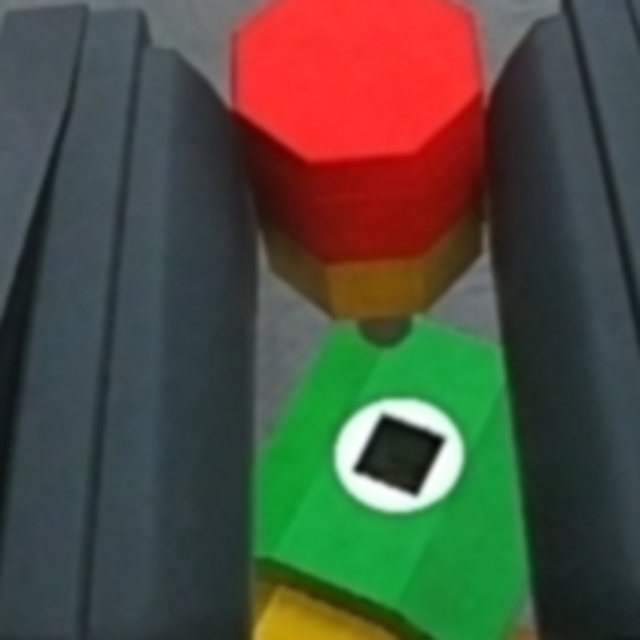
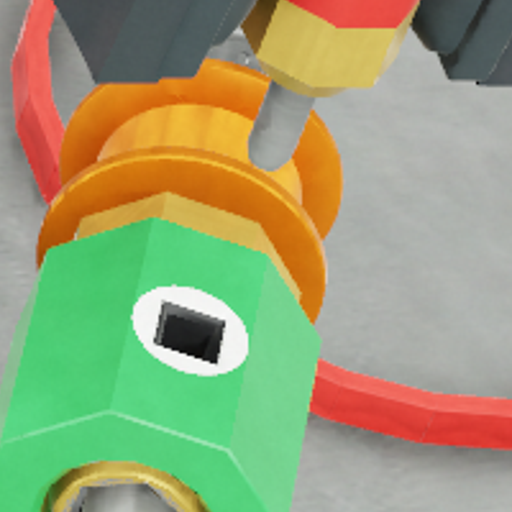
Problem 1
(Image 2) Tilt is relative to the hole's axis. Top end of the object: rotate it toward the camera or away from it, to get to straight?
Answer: Toward

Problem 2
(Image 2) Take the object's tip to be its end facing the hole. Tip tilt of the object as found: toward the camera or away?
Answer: As found, the tip is tilted 3.5° toward the camera.

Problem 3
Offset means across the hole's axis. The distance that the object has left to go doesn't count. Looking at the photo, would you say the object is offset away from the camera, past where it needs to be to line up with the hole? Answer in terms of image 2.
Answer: Yes

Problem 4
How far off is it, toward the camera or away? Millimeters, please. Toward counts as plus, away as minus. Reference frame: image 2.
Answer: -0.8 mm

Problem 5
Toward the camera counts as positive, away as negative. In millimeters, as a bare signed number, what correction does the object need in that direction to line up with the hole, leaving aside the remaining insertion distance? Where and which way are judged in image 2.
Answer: 0.8

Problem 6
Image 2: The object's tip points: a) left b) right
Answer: b

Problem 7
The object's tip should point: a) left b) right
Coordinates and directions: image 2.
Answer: a

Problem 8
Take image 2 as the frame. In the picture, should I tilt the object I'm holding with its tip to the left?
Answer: Yes
